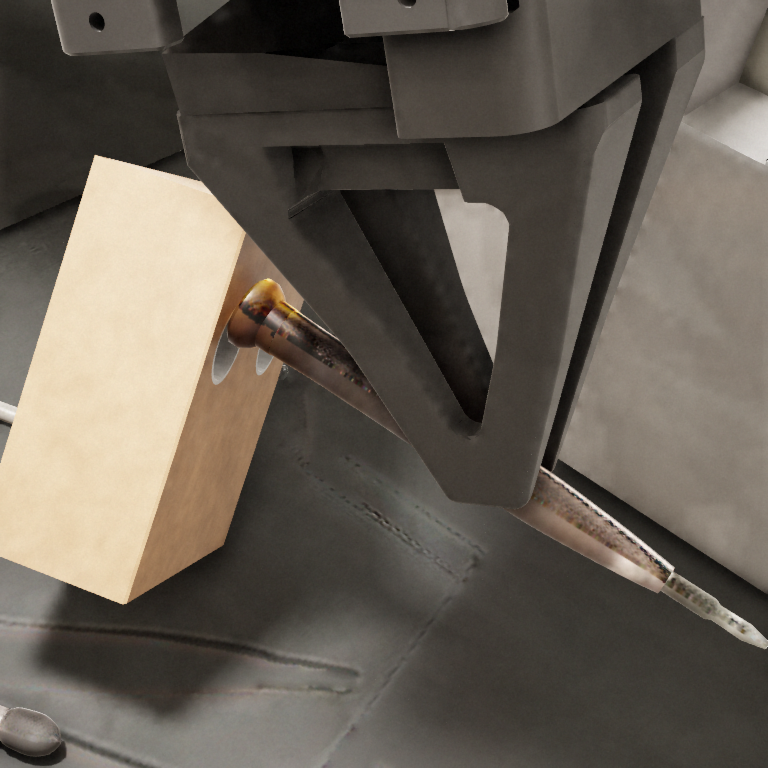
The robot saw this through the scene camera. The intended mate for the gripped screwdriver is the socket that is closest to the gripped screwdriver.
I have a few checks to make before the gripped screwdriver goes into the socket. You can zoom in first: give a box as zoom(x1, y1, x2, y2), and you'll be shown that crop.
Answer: zoom(130, 130, 450, 450)
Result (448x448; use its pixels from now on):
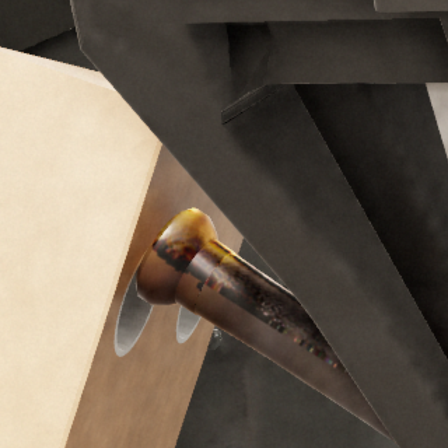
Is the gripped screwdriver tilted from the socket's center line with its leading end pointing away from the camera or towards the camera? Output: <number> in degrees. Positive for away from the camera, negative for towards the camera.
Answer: 3
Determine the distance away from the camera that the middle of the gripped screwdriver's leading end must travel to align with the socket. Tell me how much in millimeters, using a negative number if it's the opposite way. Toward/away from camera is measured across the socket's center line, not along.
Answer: 5.0
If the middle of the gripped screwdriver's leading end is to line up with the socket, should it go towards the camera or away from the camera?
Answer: away
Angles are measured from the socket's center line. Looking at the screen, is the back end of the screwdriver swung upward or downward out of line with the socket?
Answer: downward
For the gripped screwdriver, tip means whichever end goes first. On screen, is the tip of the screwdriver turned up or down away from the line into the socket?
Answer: up
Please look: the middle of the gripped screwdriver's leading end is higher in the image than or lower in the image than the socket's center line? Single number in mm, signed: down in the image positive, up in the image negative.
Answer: -7.1
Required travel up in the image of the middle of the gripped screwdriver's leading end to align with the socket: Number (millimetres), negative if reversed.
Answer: -7.1
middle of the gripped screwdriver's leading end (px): [160, 247]
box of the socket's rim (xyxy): [116, 245, 162, 350]
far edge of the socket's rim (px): [153, 302]
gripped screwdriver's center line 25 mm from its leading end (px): [319, 351]
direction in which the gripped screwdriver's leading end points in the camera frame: [-0.82, -0.53, 0.19]
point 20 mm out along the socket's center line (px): [281, 349]
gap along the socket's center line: 1.5 mm
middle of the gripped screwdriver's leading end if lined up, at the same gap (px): [150, 302]
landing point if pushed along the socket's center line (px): [149, 243]
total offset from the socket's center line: 8.6 mm
